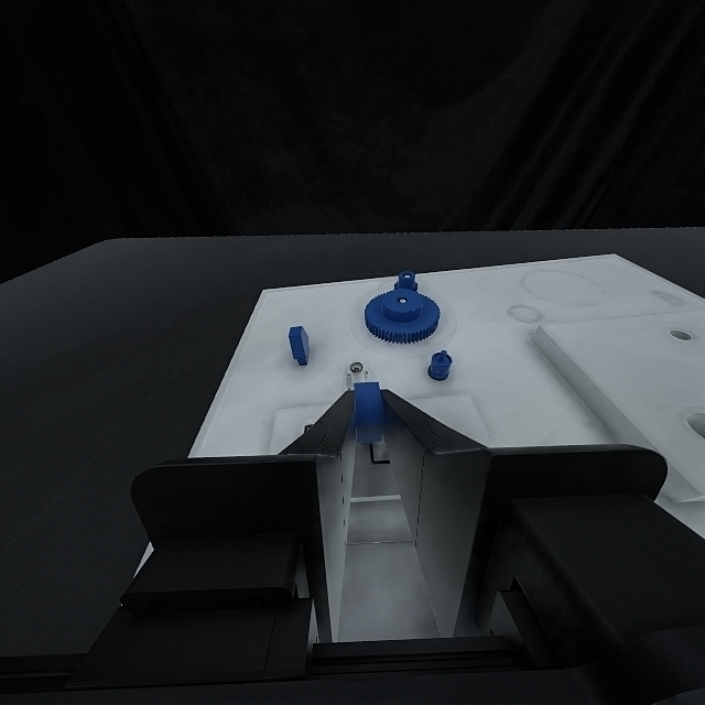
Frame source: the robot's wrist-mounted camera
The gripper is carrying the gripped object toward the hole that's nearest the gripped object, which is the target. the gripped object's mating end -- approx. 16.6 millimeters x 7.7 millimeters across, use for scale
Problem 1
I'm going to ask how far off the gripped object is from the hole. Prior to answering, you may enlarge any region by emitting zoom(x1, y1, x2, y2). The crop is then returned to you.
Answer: zoom(310, 400, 430, 520)
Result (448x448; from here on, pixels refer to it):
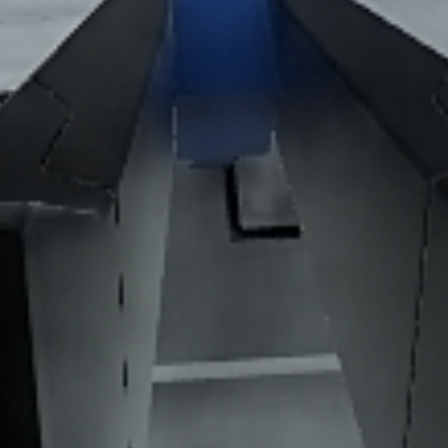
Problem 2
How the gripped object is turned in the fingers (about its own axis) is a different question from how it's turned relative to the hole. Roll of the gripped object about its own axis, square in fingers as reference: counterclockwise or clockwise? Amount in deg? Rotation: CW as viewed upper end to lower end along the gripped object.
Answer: counterclockwise, 1 degree
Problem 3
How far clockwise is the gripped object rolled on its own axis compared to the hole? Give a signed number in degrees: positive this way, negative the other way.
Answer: -1
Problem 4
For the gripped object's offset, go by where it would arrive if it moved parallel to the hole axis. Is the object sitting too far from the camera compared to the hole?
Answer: Yes
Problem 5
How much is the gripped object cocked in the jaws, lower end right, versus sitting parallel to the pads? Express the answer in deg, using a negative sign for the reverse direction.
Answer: 0
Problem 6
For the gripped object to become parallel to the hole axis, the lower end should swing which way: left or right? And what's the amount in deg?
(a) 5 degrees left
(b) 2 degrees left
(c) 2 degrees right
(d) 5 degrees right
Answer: d
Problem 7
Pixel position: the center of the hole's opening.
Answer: [271, 151]
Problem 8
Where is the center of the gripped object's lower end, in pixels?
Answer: [212, 107]
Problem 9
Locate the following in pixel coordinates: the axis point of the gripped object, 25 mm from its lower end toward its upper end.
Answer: [219, 15]
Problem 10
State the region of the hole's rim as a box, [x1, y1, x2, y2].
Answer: [228, 83, 317, 228]
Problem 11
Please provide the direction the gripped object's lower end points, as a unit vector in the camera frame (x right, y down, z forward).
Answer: [0.01, 0.68, 0.73]
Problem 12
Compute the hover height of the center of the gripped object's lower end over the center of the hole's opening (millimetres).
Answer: 5 mm
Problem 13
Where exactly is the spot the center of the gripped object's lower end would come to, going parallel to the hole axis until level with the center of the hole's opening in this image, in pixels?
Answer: [214, 123]
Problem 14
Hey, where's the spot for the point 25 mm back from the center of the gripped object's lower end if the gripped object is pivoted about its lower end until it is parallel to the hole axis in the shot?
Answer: [202, 13]
